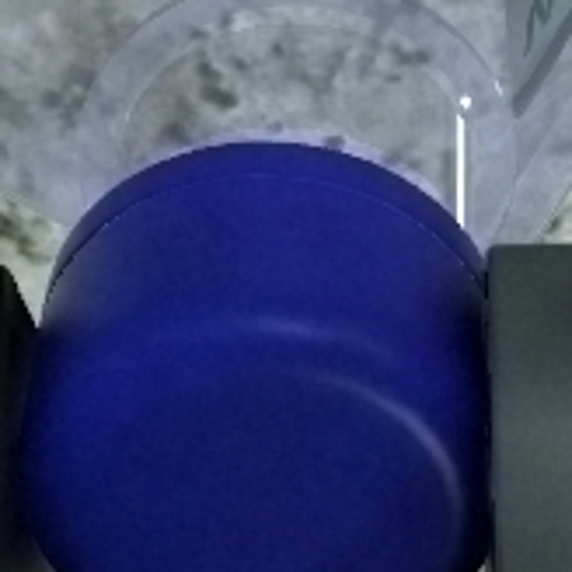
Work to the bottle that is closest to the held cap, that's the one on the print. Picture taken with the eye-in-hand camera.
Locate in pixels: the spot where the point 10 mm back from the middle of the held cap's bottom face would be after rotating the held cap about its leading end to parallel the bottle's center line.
[263, 428]
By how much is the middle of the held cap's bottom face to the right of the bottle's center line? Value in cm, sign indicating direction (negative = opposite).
-0.06
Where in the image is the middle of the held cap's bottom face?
[273, 332]
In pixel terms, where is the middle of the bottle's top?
[285, 289]
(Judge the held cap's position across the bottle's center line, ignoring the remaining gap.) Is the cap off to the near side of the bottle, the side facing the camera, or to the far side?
far
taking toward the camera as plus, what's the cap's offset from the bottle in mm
-2.3 mm
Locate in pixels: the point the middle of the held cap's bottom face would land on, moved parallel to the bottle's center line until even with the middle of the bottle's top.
[274, 315]
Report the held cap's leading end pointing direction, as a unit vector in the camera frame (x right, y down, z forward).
[0.03, -0.62, 0.79]
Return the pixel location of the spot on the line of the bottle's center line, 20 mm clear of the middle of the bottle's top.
[266, 490]
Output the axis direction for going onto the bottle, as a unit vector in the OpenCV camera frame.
[0.04, -0.61, 0.79]
